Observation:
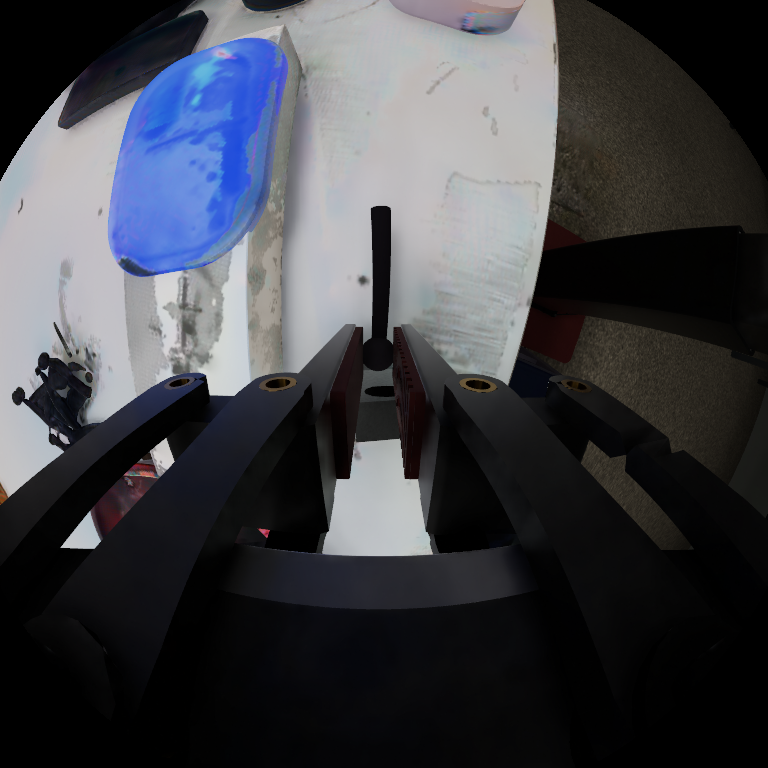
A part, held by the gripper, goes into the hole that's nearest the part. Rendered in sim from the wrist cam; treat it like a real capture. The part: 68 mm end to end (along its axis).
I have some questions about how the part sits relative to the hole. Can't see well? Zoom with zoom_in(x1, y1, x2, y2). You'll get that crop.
zoom_in(280, 230, 470, 420)
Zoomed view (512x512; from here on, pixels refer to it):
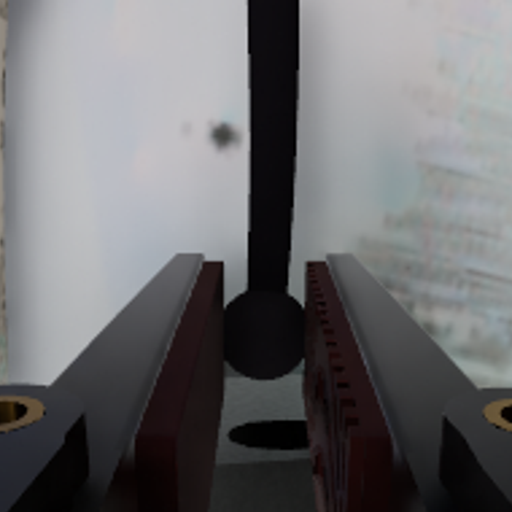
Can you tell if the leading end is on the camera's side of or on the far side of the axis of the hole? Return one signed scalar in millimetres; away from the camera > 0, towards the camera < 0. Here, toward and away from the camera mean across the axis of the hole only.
-1.9
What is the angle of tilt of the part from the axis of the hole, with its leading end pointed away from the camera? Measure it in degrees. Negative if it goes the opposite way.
1
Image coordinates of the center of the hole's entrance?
(286, 434)
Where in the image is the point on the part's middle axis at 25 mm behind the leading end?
(264, 218)
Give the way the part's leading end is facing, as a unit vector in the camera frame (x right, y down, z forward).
[-0.01, 0.95, 0.31]
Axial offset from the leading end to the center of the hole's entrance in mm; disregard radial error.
9.5 mm
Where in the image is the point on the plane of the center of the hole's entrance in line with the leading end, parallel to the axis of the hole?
(265, 438)
